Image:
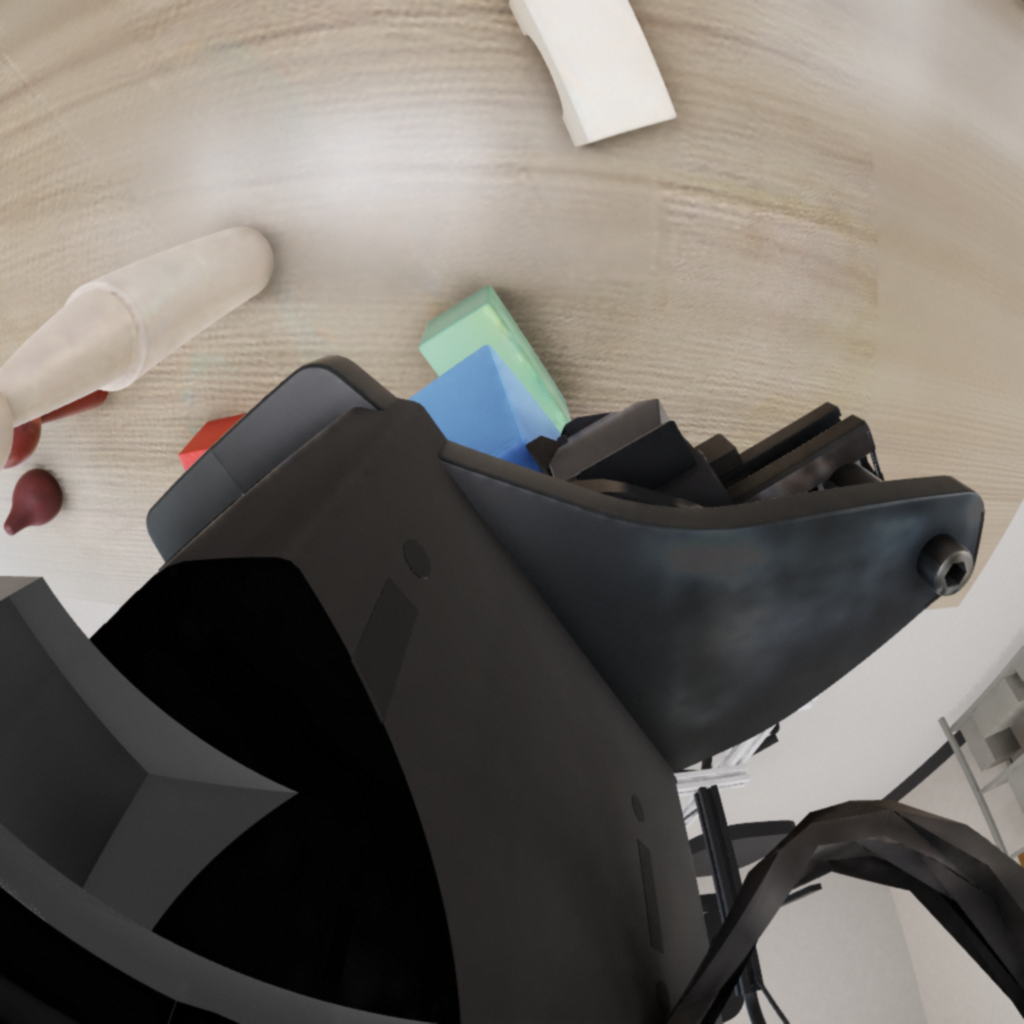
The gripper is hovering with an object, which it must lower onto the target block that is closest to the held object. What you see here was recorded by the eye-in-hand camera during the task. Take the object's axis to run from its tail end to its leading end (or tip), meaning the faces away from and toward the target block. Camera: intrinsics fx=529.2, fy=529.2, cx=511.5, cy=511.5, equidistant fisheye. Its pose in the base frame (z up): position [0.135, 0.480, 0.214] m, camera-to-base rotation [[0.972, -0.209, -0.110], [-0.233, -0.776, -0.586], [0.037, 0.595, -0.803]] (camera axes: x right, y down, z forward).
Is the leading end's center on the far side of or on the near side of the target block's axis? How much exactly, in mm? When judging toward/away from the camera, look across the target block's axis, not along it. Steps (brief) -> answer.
Leading end at (513, 472), target block at (499, 392)
Gap along the axis ≈ 72.9 mm
Pushed straight on, it lands at (504, 355)
Its miss has a component of 35.9 px to the near side
Scale that way ≈ 2.73 px/mm
Offset = 35.9 / 2.73 = 13.2 mm
Final answer: Near side, 13.2 mm

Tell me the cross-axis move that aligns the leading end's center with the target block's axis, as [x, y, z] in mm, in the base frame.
[-4.8, -12.5, 0.0]

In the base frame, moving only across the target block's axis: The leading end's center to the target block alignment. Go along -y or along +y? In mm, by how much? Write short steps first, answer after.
Move right ≈ -2.4 mm, along [0.98, -0.19, 0.00]
Move to the far side ≈ 13.1 mm, along [-0.19, -0.98, 0.00]
y: -2.4 × -0.19 + 13.1 × -0.98 = -12.4 mm
Final answer: -y, 12.4 mm

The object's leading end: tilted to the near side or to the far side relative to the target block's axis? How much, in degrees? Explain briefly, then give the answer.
If it were straight, the object would be seen about 32° from end-on
It's seen about 42° from end-on
Its tail end leans 42 - 32 = 10° to the far side, so its leading end points to the near side
Final answer: Near side, 10°

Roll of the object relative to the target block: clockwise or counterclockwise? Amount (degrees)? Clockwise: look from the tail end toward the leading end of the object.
Counterclockwise, 1°

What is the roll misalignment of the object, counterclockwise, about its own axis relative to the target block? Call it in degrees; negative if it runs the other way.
1

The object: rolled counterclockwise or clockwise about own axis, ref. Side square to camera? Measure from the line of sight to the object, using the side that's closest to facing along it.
Counterclockwise

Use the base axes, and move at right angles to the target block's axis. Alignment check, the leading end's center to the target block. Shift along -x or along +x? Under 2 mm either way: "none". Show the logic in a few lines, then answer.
Move right ≈ -2.4 mm, along [0.98, -0.19, 0.00]
Move to the far side ≈ 13.1 mm, along [-0.19, -0.98, 0.00]
x: -2.4 × 0.98 + 13.1 × -0.19 = -4.8 mm
Final answer: -x
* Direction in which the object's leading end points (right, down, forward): [-0.20, -0.70, 0.69]
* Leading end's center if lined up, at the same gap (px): (505, 522)
